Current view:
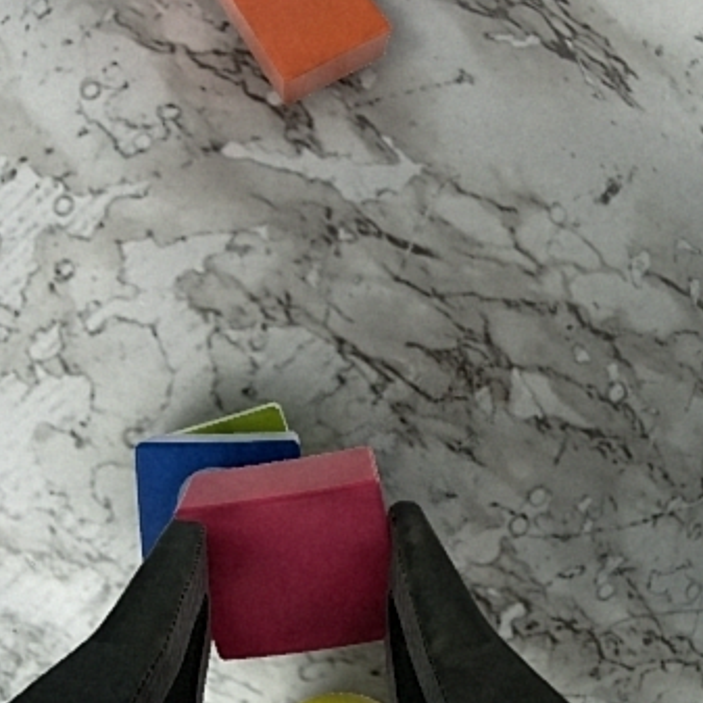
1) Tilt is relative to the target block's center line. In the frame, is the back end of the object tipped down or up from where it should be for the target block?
down

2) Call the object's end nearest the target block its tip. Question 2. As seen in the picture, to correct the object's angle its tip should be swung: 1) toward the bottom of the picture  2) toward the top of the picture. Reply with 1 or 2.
1

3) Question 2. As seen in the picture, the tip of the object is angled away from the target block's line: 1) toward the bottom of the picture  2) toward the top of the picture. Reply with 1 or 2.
2

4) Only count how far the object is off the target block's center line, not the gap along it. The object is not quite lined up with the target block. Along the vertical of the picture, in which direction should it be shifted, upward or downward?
Upward

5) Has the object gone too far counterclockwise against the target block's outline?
Yes

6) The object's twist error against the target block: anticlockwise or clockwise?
The twist error is anticlockwise.

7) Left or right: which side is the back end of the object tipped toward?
Left

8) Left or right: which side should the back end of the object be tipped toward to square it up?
Right

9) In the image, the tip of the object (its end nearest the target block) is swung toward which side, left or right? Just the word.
right

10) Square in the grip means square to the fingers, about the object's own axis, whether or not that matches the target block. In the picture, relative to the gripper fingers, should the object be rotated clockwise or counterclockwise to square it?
It should be rotated clockwise.

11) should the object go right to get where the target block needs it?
no

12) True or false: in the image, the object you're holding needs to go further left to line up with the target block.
True

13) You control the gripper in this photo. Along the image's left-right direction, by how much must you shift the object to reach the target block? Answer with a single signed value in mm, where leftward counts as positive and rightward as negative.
+14 mm
